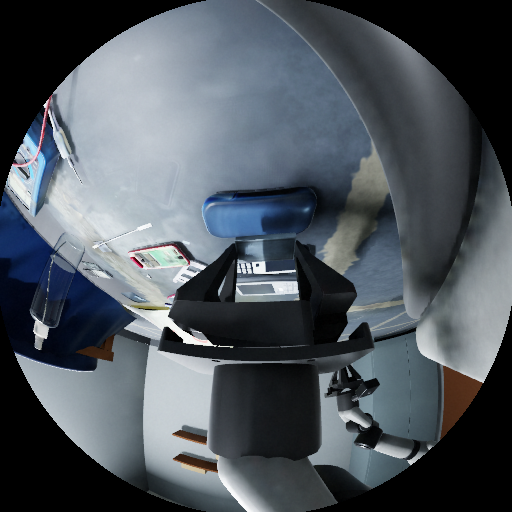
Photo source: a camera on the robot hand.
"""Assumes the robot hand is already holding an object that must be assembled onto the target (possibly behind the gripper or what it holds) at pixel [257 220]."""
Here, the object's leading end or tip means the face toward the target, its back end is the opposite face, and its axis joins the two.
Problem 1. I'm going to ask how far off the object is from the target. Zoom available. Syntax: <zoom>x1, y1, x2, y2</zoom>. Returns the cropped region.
<zoom>140, 130, 380, 370</zoom>
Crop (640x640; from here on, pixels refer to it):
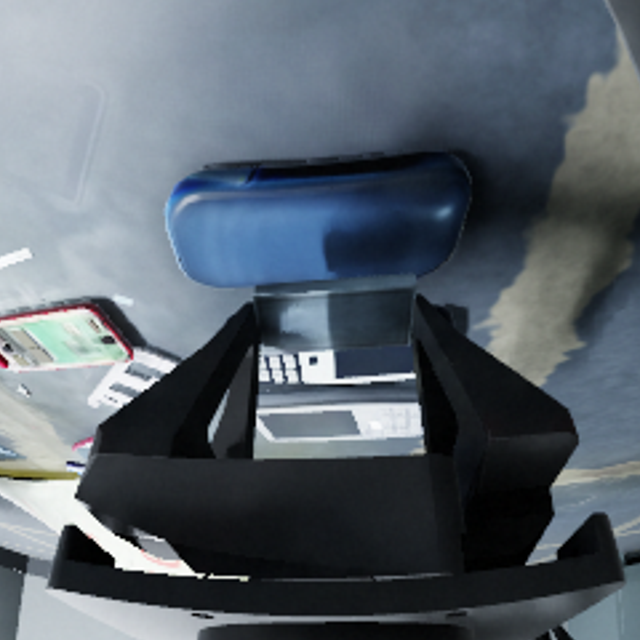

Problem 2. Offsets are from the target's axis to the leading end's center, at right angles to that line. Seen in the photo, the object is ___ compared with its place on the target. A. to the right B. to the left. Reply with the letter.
A

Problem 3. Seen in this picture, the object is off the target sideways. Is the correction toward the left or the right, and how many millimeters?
Toward the left, 7.2 mm

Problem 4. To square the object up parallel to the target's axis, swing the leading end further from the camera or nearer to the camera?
Nearer

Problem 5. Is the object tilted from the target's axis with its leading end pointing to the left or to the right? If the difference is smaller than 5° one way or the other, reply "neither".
neither

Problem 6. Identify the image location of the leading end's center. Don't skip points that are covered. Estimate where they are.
(333, 310)

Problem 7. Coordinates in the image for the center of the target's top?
(313, 241)

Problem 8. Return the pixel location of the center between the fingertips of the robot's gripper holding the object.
(334, 311)

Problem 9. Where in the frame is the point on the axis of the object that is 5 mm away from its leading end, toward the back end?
(333, 322)

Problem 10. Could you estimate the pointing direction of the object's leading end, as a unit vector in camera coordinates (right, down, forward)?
[0.03, -0.76, 0.64]

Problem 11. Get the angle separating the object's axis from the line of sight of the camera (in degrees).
47

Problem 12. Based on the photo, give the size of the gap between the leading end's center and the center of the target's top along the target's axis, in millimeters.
31.8

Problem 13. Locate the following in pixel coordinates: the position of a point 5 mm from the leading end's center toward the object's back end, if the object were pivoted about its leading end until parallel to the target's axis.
(333, 323)
